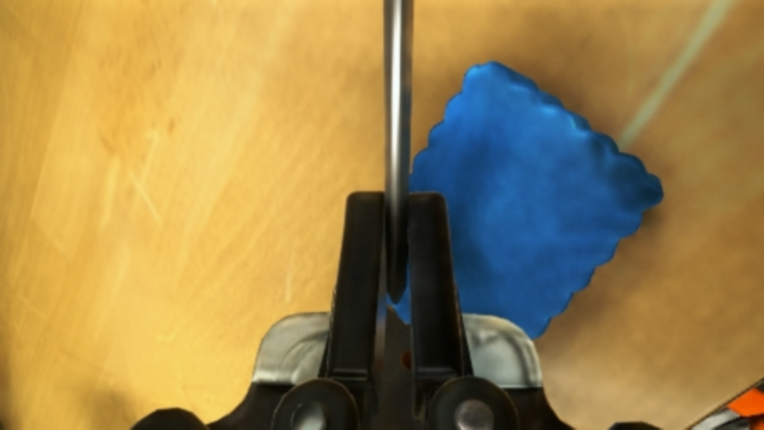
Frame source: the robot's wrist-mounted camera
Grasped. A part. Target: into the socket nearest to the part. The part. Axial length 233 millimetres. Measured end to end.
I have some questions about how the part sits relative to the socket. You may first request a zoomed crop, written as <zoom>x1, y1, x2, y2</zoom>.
<zoom>210, 130, 510, 430</zoom>
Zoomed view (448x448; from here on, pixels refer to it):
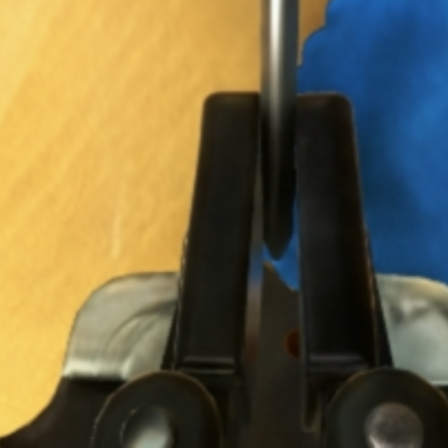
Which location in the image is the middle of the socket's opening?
[303, 343]
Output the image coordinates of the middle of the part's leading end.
[277, 257]
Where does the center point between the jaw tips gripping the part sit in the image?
[279, 140]
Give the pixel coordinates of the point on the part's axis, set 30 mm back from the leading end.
[274, 72]
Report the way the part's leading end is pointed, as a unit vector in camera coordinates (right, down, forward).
[0.03, 0.85, 0.53]
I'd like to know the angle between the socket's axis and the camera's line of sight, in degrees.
34 deg
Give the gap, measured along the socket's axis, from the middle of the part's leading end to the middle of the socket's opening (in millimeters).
27.4 mm
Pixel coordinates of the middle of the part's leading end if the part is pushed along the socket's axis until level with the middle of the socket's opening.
[275, 364]
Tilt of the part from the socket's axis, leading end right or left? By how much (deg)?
Right, 2 deg
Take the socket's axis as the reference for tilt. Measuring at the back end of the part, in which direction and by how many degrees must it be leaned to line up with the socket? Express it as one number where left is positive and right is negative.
-2°
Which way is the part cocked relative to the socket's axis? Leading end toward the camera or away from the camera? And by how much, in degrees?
Toward, 6 deg
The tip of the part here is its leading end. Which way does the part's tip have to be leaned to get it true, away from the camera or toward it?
Away
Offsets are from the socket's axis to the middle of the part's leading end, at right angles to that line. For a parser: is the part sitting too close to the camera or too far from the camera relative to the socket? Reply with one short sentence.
It is too close to the camera.
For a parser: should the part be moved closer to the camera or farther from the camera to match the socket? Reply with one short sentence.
It should be moved farther from the camera.
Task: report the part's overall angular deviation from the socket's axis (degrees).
7 deg
